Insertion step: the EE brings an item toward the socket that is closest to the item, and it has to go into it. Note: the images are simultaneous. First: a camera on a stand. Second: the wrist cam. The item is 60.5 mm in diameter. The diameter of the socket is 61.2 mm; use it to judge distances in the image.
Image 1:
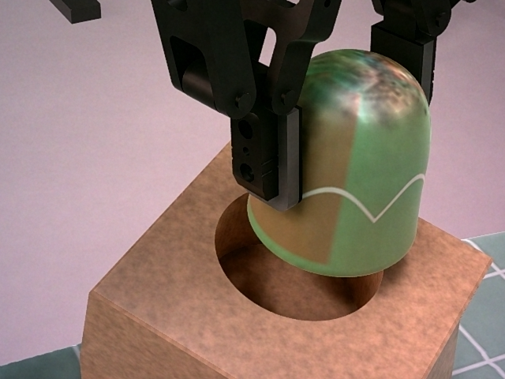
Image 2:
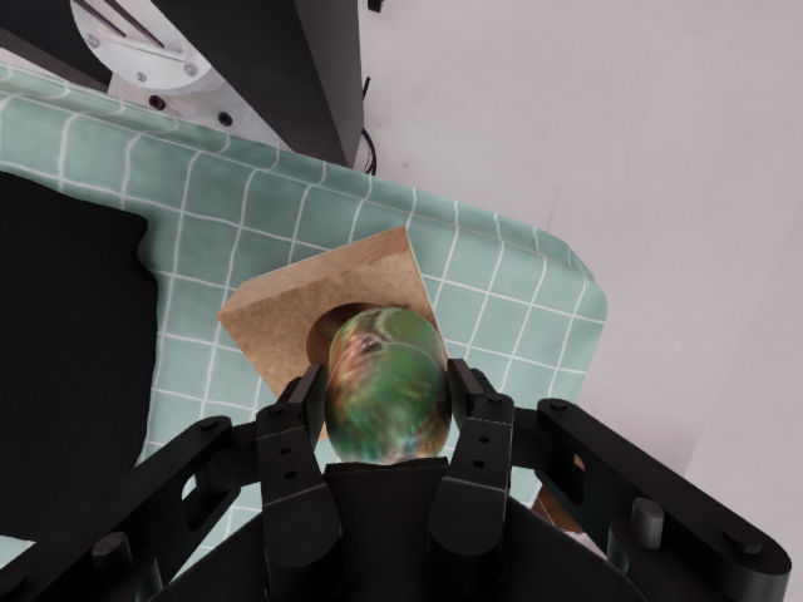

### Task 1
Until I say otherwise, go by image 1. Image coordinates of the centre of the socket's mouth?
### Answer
[300, 249]

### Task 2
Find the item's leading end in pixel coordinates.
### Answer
[331, 216]

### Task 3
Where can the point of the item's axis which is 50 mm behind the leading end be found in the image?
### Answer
[354, 105]

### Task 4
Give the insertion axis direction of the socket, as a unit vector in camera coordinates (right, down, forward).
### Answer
[-0.19, 0.66, 0.72]

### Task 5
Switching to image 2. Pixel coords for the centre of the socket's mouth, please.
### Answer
[362, 350]

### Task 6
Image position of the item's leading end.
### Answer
[387, 358]

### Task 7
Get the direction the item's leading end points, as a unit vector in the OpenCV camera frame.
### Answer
[-0.05, -0.37, 0.93]

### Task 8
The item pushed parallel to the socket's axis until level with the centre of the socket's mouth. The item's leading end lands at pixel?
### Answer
[386, 348]

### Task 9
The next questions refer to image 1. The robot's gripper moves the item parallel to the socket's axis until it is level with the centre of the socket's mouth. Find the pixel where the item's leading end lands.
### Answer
[325, 232]

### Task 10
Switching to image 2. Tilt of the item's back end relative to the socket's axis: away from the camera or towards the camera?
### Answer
towards

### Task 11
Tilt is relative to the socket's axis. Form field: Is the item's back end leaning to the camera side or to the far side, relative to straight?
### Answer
The back end leans 8° to the camera side.

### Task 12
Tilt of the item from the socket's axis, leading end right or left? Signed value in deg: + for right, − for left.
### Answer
1

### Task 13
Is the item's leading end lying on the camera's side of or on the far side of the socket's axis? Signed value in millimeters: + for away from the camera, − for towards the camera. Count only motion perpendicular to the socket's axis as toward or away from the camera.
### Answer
-2

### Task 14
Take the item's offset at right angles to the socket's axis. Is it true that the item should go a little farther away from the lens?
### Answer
Yes
